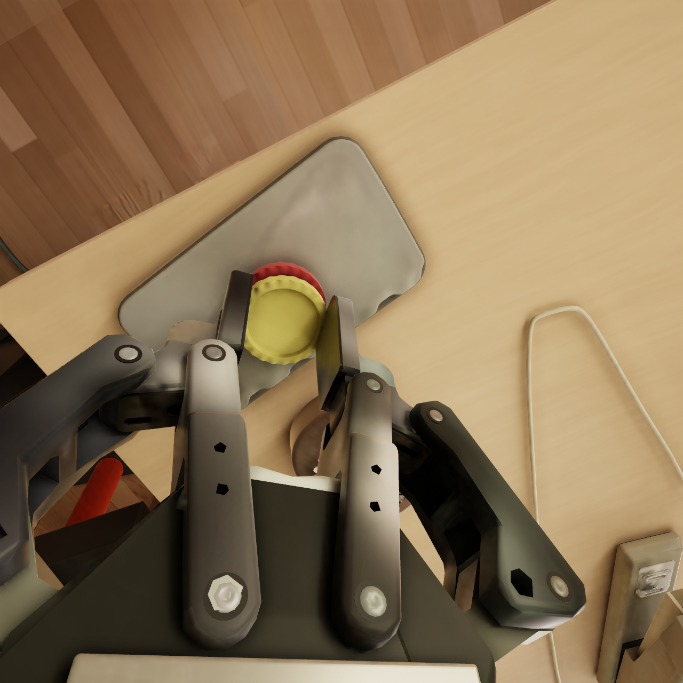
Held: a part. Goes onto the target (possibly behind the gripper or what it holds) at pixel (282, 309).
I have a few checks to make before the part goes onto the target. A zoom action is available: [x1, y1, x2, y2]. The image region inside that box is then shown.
[180, 220, 340, 380]
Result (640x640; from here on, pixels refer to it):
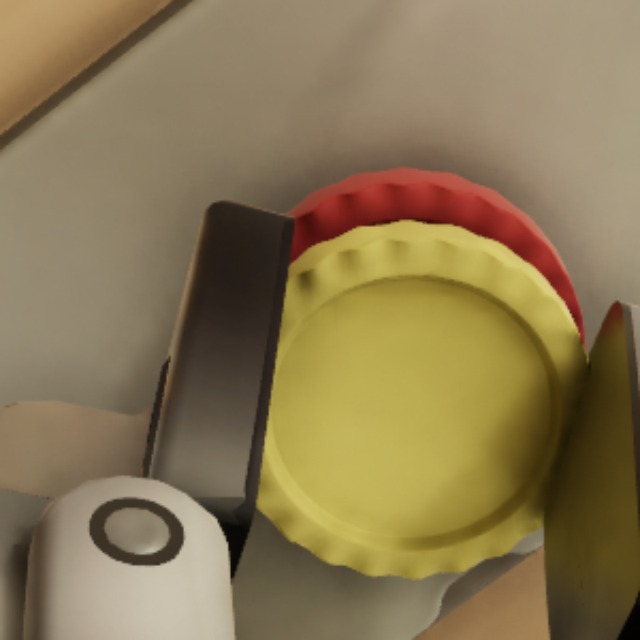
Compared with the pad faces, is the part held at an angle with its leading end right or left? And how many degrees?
0 deg
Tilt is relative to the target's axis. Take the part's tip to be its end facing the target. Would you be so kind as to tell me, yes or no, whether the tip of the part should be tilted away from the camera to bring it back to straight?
Yes
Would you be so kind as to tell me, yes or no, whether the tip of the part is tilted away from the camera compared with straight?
No
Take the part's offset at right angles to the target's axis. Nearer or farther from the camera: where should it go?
nearer
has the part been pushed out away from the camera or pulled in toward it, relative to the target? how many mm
pushed out away from the camera, 2 mm
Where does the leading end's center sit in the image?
(409, 391)
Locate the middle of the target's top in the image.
(409, 359)
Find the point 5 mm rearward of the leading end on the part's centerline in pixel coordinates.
(412, 413)
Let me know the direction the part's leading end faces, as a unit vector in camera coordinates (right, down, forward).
[-0.17, -0.42, 0.89]
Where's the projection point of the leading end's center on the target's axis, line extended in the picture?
(410, 365)
